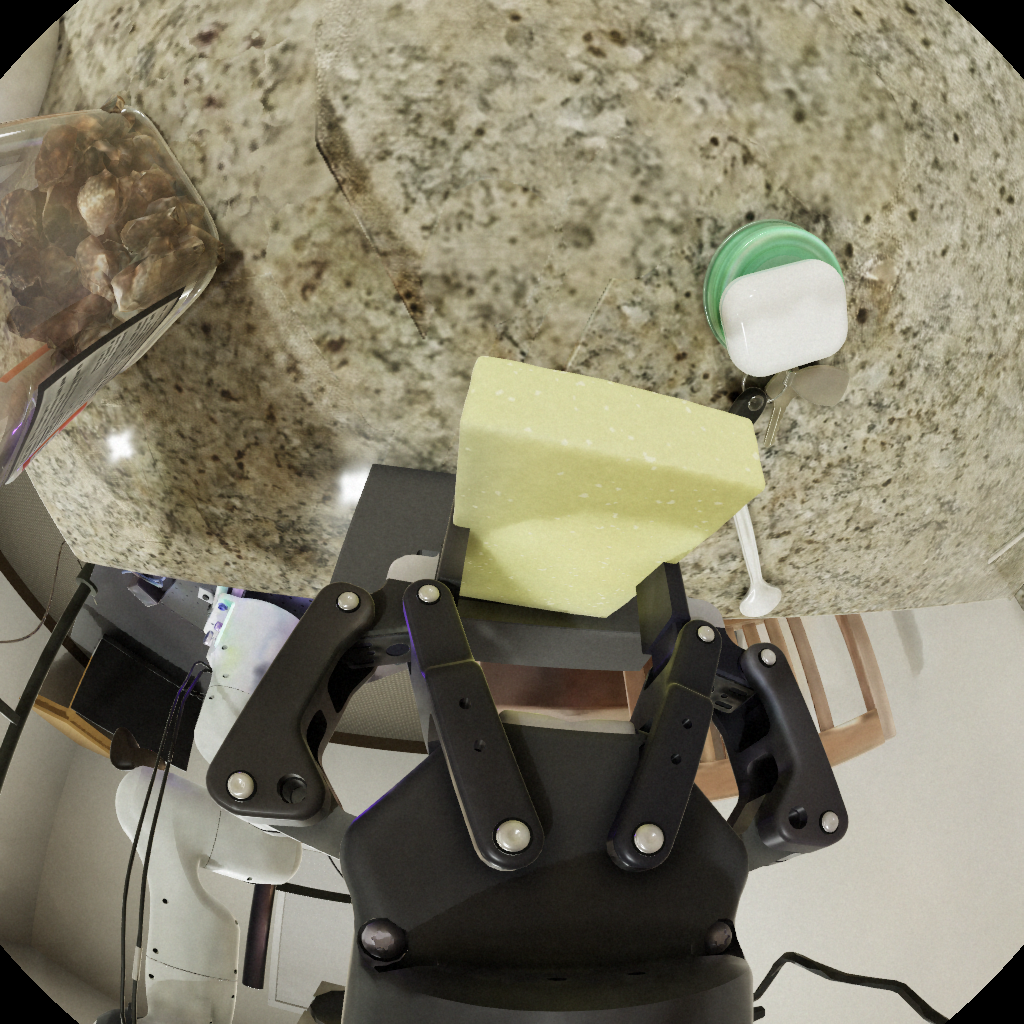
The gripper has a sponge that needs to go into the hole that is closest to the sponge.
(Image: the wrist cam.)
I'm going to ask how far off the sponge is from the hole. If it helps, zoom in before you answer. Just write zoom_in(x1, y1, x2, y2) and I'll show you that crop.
zoom_in(340, 350, 840, 850)
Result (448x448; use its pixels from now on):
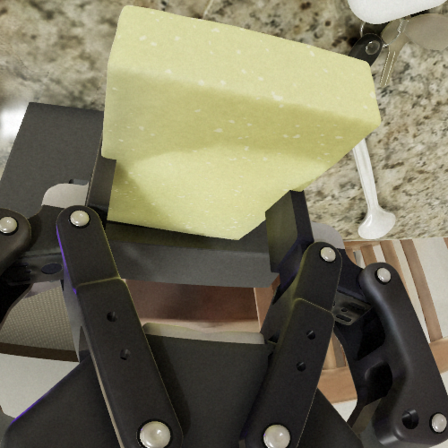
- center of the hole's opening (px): (140, 206)
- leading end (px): (172, 210)
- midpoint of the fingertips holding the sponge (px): (197, 154)
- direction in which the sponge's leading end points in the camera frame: [-0.14, 0.45, 0.88]
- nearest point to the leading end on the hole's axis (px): (141, 201)
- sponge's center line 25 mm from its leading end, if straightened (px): (183, 175)
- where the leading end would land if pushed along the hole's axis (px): (170, 216)
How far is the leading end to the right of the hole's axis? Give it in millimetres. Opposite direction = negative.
15
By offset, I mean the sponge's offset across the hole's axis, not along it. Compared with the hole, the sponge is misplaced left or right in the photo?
Right
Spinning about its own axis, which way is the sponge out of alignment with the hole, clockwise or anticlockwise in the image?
It's out clockwise.
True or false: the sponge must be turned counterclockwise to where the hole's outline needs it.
True
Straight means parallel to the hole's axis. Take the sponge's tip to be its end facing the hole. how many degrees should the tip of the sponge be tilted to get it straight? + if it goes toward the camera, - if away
+21°
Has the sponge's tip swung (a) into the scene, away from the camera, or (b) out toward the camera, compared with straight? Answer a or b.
a
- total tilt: 21°
